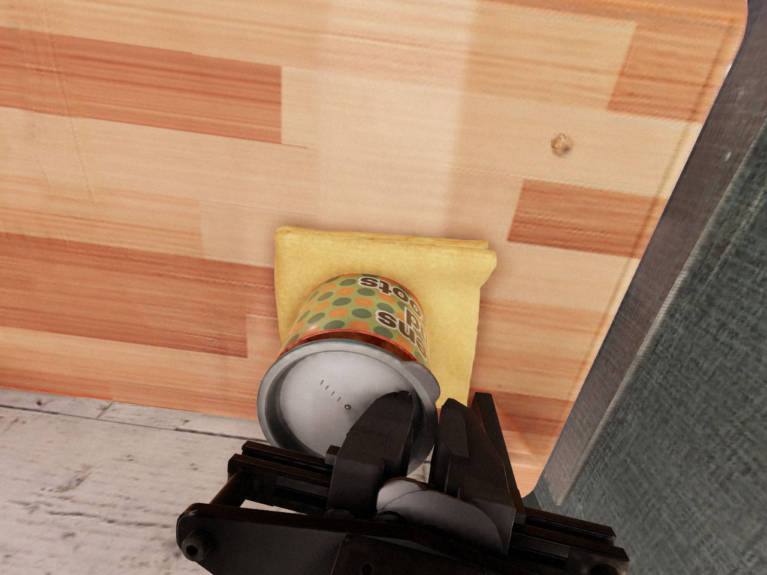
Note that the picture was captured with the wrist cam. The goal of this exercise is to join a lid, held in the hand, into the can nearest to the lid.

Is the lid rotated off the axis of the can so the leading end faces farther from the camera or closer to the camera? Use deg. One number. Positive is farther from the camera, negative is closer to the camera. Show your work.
Leading end at (348, 409)
10 mm back along its center line: (343, 428)
If it were straight, that would be at (344, 429)
The difference has a component of 1.2 px closer to the camera
At about 2.07 px/mm, that's 1.2 / 2.07 = 0.6 mm
Its back end leans asin(0.6 / 10) = 3° that way, so its leading end points farther from the camera
So: 3
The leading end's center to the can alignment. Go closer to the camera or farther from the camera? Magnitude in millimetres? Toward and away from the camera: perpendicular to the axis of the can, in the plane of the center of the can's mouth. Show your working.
Leading end at (348, 409), can at (349, 399)
Gap along the axis ≈ 3.2 mm
Pushed straight in, it lands at (349, 403)
Its miss has a component of 3.2 px farther from the camera
Scale that way ≈ 1.98 px/mm
Offset = 3.2 / 1.98 = 1.6 mm
So: 1.6 mm closer
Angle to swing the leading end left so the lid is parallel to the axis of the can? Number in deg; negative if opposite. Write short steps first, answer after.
Leading end at (348, 409)
10 mm back along its center line: (343, 428)
If it were straight, that would be at (344, 429)
The difference has a component of 1.9 px left
At about 2.85 px/mm, that's 1.9 / 2.85 = 0.7 mm
Its back end leans asin(0.7 / 10) = 4° that way, so its leading end points right
So: 4
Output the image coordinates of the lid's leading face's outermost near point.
(360, 346)
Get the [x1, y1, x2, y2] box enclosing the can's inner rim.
[269, 331, 429, 455]
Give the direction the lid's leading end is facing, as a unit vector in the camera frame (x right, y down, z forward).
[0.11, -0.37, 0.92]
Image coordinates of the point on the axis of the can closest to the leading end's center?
(348, 405)
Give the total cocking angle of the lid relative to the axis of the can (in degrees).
5
